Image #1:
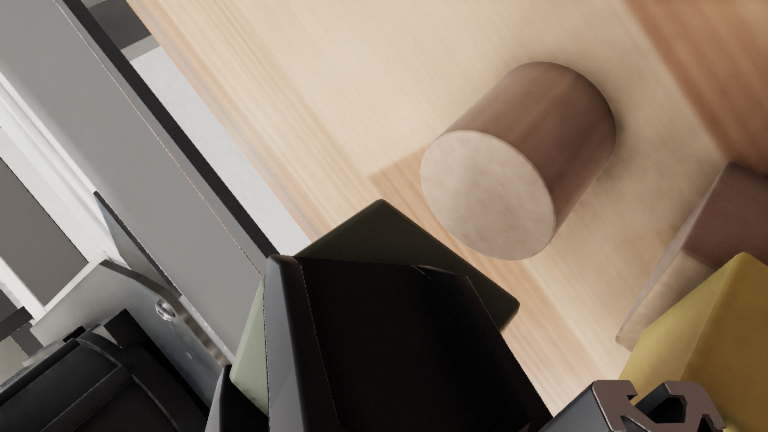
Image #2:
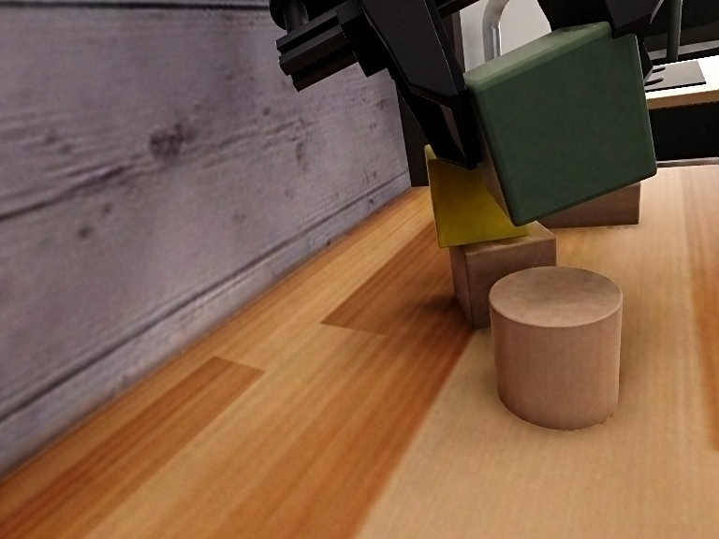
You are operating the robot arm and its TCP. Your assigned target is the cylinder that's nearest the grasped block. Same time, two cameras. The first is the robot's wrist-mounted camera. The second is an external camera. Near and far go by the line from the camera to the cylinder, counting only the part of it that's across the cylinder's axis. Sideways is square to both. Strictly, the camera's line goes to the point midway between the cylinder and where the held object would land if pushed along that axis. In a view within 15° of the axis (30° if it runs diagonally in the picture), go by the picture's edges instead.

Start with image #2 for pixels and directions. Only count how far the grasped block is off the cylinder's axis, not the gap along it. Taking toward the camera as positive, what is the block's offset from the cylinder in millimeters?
-3.8 mm

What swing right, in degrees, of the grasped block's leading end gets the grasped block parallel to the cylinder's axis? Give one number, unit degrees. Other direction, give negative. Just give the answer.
-12

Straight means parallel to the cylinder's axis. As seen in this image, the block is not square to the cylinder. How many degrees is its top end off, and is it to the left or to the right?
12 degrees, to the left

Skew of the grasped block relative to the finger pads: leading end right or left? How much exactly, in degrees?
0°

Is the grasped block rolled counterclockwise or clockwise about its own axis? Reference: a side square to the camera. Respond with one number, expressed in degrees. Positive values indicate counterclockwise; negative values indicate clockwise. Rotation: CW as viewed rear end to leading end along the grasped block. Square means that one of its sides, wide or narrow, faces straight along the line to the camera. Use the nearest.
+15

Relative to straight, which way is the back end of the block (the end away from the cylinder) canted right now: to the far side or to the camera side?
Camera side
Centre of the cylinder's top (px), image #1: (483, 199)
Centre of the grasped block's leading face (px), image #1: (418, 302)
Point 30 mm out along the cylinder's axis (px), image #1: (389, 302)
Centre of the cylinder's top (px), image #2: (551, 292)
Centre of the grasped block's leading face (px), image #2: (558, 183)
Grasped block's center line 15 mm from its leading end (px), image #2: (541, 116)
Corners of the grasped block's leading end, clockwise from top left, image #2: (485, 189), (594, 146), (662, 174), (515, 229)
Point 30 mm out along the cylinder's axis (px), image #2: (548, 164)
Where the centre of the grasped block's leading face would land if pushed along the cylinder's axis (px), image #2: (560, 284)
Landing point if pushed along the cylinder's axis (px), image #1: (491, 218)
